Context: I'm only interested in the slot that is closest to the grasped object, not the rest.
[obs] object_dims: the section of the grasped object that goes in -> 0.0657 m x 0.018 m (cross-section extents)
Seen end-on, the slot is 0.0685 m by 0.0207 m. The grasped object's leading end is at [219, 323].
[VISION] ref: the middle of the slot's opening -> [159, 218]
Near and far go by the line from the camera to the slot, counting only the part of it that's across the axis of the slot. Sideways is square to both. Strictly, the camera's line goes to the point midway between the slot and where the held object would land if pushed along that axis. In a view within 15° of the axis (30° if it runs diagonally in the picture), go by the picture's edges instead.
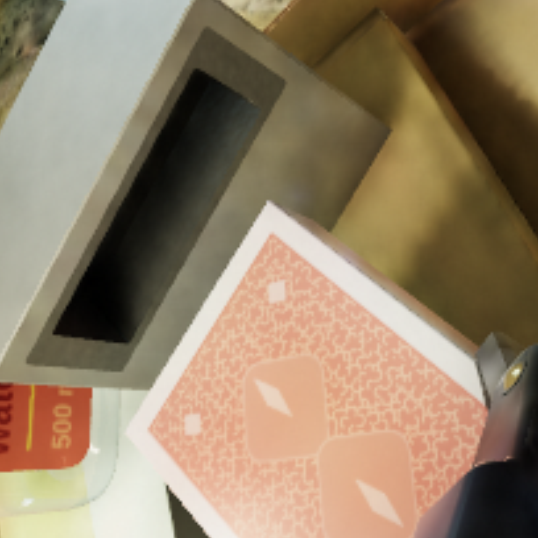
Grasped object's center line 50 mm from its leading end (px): [360, 457]
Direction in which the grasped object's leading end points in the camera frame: [-0.72, -0.55, 0.43]
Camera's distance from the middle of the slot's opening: 16.2 cm
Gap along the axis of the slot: 18.1 mm
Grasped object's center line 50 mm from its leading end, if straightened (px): [352, 455]
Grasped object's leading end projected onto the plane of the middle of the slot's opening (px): [181, 285]
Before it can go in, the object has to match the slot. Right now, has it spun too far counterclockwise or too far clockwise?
clockwise
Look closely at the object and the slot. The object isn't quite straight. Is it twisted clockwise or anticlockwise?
clockwise
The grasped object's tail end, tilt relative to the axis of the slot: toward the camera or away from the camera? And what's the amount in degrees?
Away, 4°
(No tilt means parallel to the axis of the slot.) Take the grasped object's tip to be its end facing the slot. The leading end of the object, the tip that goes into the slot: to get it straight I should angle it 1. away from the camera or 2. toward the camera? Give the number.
1
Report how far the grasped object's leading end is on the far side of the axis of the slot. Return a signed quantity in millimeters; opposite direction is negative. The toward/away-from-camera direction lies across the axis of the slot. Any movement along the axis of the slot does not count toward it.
20.2
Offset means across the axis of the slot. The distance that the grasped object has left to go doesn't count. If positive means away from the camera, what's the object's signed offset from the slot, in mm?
+20.2 mm
